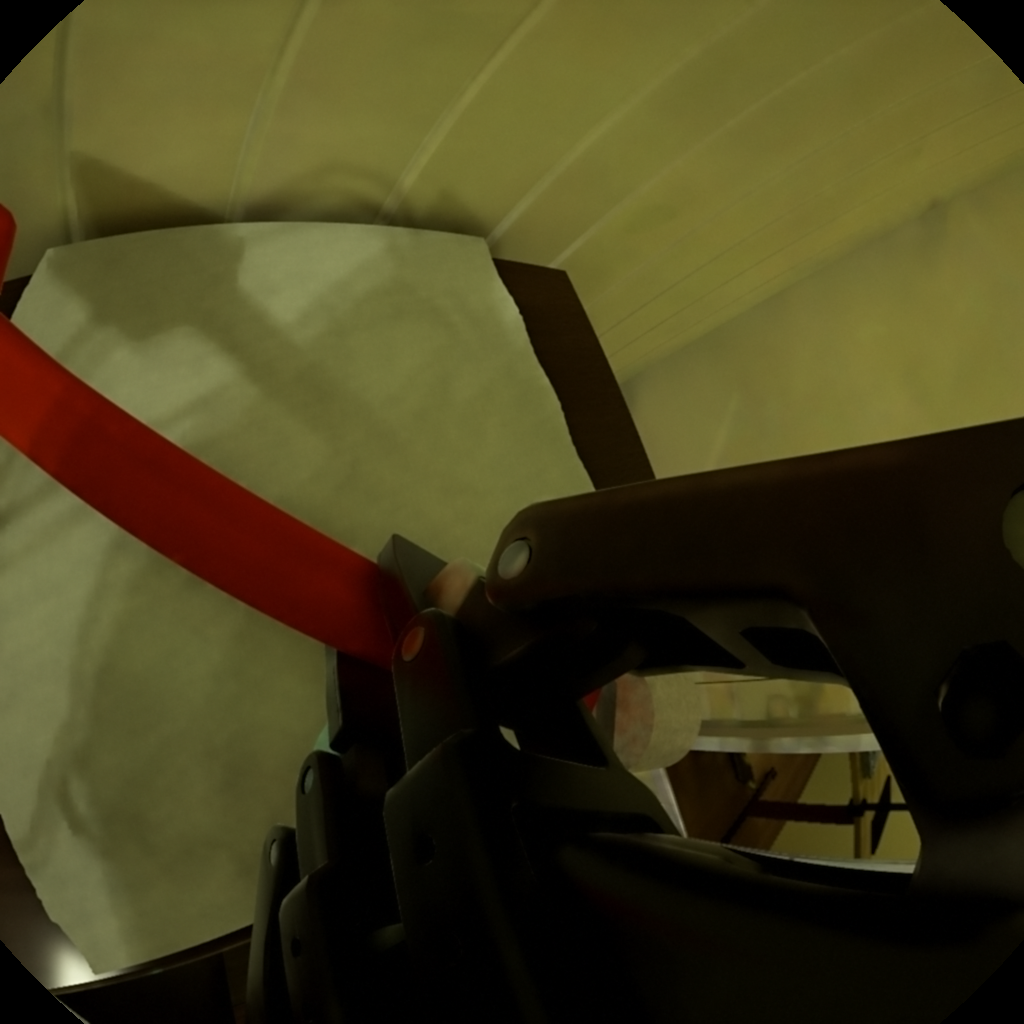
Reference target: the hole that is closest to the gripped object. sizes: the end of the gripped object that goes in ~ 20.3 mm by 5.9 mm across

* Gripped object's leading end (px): (589, 705)
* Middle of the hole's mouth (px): (605, 716)
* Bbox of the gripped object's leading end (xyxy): [570, 676, 607, 736]
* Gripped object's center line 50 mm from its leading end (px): (460, 656)
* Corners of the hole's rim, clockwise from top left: (597, 679), (617, 679), (613, 753), (593, 750)
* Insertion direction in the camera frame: [0.81, 0.28, 0.51]
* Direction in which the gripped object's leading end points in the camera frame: [0.71, 0.49, 0.51]
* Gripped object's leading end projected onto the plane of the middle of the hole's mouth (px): (595, 705)
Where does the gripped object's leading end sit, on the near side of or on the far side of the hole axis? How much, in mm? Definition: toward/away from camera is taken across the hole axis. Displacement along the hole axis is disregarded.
Far side, 4.3 mm
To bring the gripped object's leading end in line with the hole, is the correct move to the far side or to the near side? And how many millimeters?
Near side, 4.3 mm
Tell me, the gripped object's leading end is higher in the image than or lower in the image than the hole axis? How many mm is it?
Higher, 3.2 mm
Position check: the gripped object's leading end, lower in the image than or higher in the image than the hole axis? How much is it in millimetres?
Higher, 3.2 mm
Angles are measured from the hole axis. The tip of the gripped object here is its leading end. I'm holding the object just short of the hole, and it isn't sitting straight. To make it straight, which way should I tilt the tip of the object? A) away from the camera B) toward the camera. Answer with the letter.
B
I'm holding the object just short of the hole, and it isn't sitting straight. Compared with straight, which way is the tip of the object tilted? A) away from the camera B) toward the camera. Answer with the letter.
A
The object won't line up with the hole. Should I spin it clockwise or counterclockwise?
Spin it 13.8° counterclockwise.
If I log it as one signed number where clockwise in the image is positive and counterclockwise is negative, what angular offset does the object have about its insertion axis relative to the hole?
13.8°
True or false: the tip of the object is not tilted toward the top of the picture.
True
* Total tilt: 13.7°
